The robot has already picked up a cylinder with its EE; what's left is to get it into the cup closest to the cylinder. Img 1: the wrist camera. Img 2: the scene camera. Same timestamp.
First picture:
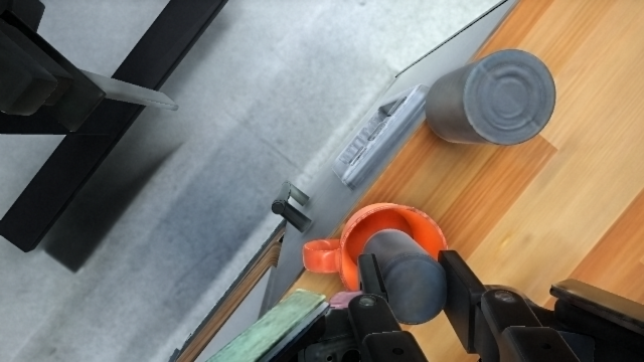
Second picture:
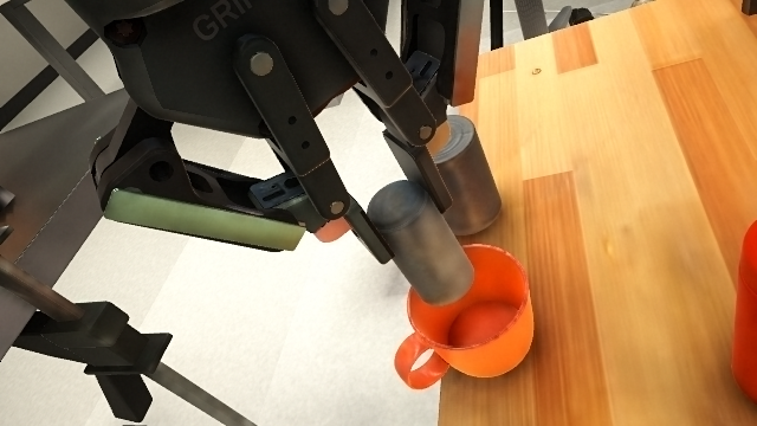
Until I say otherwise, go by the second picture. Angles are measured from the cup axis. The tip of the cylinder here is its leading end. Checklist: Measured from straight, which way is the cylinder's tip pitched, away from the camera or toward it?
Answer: The tip is pitched 2° toward the camera.
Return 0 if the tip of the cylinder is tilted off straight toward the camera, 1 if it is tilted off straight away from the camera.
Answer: 0
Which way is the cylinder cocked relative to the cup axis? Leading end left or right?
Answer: Right
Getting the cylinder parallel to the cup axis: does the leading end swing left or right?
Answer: Left
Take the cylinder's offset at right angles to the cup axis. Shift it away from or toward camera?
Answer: Toward
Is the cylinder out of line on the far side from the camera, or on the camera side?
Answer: On the far side from the camera, 3.6 mm.
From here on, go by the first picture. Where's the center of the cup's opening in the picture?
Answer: (393, 259)
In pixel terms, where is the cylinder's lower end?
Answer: (389, 256)
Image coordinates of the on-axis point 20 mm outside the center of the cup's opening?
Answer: (403, 272)
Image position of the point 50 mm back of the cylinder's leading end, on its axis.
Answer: (411, 287)
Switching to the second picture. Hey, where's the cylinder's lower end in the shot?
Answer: (445, 280)
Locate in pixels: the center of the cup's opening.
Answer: (464, 292)
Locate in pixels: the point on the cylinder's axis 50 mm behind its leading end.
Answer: (397, 208)
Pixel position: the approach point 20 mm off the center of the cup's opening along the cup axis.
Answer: (451, 267)
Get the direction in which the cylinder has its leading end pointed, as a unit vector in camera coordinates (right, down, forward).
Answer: [0.46, 0.66, 0.60]
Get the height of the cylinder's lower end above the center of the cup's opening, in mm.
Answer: 9.3 mm
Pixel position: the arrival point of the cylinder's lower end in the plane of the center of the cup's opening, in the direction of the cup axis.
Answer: (452, 292)
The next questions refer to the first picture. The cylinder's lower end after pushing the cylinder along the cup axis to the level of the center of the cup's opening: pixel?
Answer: (386, 251)
